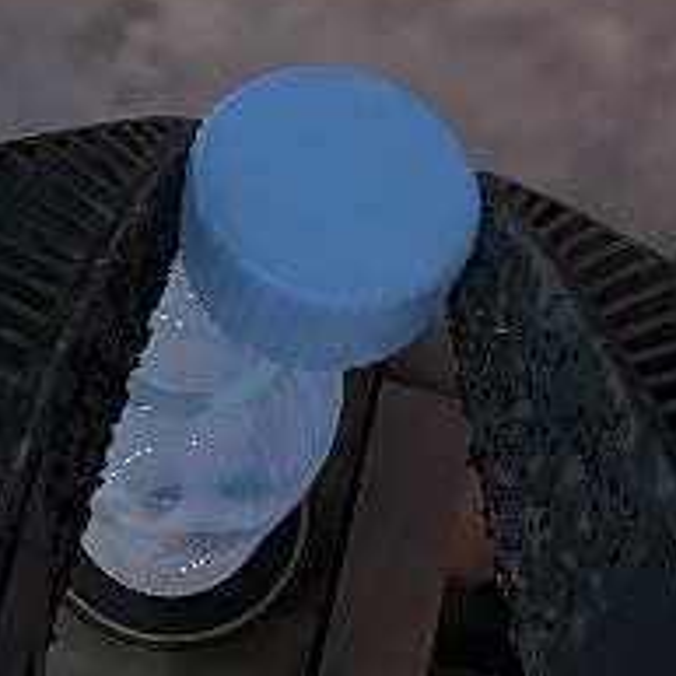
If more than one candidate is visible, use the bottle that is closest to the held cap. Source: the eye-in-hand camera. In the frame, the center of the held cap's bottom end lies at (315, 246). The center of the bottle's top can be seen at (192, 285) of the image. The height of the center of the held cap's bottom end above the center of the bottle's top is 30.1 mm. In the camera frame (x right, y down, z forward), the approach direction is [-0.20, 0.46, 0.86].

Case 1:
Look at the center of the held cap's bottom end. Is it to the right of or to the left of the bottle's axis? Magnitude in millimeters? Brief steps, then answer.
Bottom at (315, 246), bottle at (192, 285)
Gap along the axis ≈ 30.1 mm
Pushed straight on, it lands at (279, 343)
Its miss has a component of 98.4 px to the right
Scale that way ≈ 7.13 px/mm
Offset = 98.4 / 7.13 = 13.8 mm
Answer: 13.8 mm right
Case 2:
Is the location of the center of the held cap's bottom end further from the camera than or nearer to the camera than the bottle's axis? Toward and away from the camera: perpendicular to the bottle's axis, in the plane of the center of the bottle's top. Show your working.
Bottom at (315, 246), bottle at (192, 285)
Gap along the axis ≈ 30.1 mm
Pushed straight on, it lands at (279, 343)
Its miss has a component of 35.4 px nearer to the camera
Scale that way ≈ 6.56 px/mm
Offset = 35.4 / 6.56 = 5.4 mm
Answer: nearer
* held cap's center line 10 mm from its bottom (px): (332, 196)
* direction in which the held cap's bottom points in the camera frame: [-0.21, 0.53, 0.82]
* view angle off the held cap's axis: 33°
